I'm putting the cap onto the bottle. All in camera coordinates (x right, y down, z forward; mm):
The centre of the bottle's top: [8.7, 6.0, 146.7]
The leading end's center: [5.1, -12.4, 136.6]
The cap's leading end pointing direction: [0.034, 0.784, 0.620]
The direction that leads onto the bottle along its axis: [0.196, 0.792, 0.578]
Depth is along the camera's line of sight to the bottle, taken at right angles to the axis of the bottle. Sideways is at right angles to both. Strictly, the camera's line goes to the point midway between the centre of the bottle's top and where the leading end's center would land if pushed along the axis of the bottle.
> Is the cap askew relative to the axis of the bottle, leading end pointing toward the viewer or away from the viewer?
Away
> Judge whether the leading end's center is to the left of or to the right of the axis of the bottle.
Right
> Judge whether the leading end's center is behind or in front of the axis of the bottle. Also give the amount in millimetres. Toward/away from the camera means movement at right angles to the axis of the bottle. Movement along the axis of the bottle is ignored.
Behind, 3 mm
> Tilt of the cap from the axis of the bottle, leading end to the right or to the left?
Left
